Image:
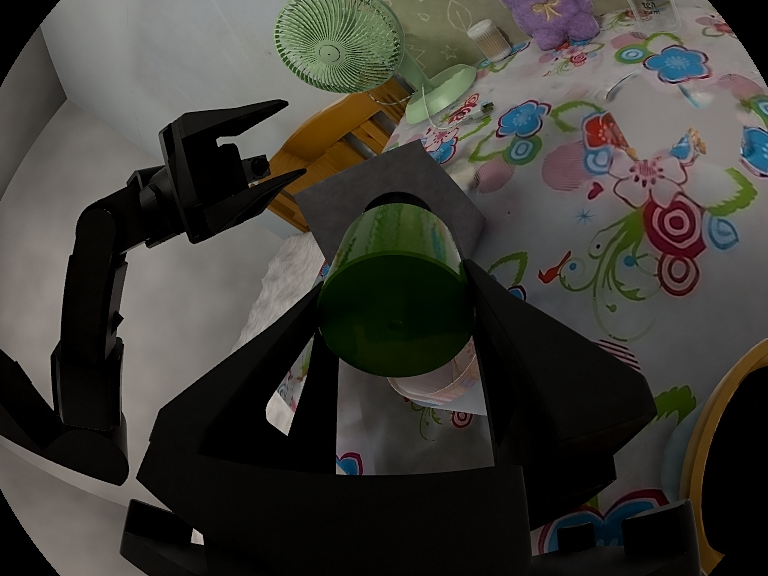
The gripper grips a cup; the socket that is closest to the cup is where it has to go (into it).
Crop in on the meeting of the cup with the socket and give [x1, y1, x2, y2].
[260, 120, 480, 340]
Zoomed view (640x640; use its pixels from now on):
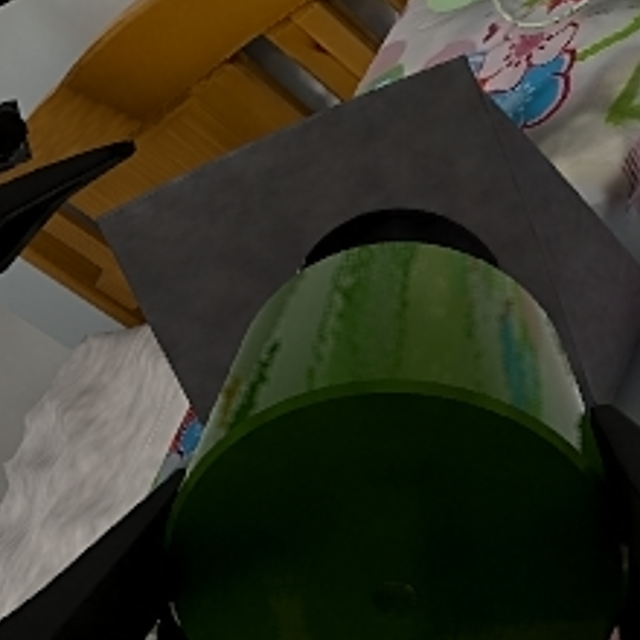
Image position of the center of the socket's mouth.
[400, 320]
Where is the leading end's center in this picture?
[402, 407]
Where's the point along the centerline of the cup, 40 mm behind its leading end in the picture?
[395, 568]
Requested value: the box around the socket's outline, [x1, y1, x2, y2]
[288, 208, 514, 424]
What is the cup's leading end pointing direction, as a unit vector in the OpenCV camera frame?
[0.06, -0.54, 0.84]
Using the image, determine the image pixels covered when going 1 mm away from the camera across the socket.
4.1
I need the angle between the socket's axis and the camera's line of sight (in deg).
16°
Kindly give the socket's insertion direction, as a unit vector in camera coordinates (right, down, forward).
[0.05, -0.46, 0.89]
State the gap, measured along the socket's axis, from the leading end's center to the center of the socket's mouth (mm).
71.3 mm
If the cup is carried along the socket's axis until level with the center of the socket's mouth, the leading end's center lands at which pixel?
[403, 292]
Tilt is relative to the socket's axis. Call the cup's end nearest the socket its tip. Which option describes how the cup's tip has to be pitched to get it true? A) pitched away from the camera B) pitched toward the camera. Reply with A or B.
A
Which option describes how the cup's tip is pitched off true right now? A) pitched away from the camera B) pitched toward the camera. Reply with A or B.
B
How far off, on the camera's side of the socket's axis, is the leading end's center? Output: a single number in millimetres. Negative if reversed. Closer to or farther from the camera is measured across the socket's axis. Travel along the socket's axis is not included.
6.7
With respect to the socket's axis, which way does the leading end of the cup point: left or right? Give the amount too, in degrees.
right, 1°
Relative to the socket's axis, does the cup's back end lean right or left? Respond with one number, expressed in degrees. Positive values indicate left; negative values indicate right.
1
